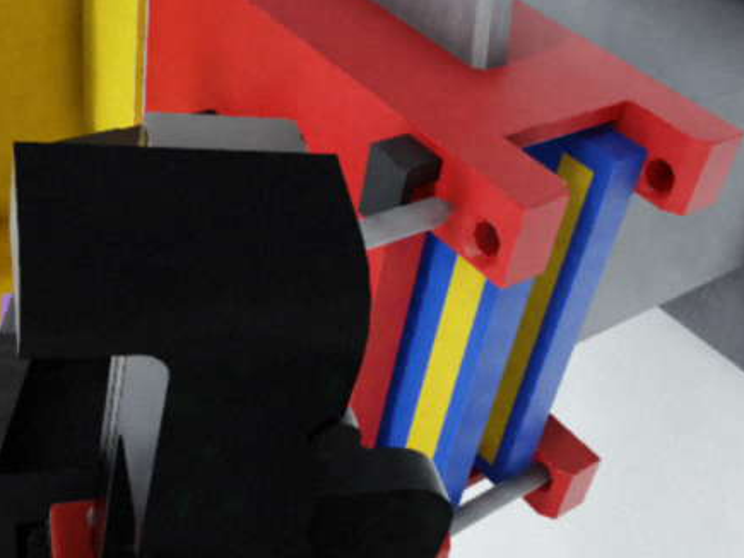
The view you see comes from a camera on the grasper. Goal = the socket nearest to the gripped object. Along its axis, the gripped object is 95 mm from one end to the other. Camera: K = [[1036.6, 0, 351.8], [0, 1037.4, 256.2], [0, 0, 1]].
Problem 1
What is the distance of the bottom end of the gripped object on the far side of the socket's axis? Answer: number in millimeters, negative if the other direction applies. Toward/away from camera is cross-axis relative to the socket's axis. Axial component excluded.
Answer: 3.6
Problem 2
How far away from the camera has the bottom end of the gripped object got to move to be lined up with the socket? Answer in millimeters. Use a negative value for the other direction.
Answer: -3.6
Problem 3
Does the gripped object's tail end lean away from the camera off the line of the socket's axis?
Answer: No
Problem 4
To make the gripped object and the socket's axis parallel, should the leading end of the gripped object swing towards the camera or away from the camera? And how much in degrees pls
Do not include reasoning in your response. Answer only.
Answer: Towards, 4°
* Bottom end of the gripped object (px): (450, 206)
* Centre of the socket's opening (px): (480, 240)
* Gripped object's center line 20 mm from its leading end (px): (381, 229)
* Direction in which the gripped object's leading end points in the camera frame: [0.75, -0.25, 0.62]
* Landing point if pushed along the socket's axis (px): (455, 205)
